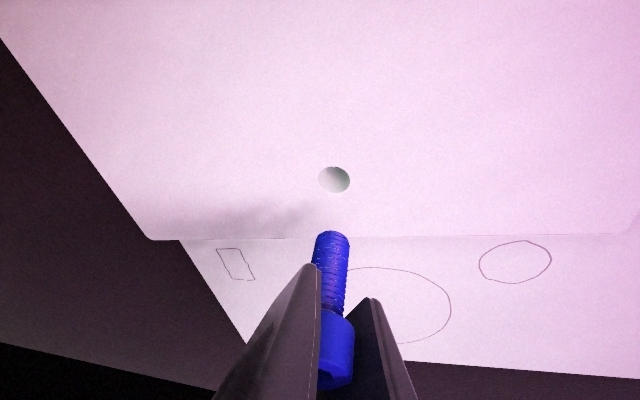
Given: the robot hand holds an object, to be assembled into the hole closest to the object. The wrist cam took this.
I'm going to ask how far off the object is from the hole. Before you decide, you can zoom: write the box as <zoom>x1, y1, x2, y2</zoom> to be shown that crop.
<zoom>190, 130, 450, 390</zoom>
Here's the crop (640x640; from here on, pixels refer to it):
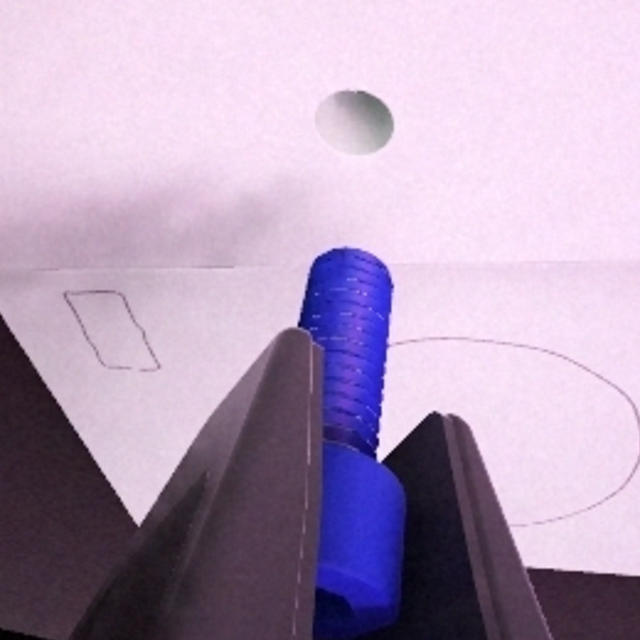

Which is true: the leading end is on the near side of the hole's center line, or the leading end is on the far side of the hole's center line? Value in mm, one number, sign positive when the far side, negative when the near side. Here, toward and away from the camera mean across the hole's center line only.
2.8

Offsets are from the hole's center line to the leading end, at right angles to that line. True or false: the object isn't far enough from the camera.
False

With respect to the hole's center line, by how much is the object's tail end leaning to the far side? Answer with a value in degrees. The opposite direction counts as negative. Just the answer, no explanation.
1

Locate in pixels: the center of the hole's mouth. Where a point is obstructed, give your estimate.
(353,124)

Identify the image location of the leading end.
(351,277)

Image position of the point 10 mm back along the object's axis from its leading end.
(337,367)

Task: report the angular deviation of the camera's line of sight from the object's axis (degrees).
48

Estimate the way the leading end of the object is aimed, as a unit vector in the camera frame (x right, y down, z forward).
[0.15, -0.63, 0.77]

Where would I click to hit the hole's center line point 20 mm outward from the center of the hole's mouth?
(328,247)

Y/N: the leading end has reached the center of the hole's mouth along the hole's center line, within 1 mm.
No

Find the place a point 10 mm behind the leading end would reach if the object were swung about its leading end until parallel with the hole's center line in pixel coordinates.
(336,366)

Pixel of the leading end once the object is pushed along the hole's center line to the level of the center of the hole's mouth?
(372,148)

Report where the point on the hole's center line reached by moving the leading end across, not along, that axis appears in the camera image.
(327,251)
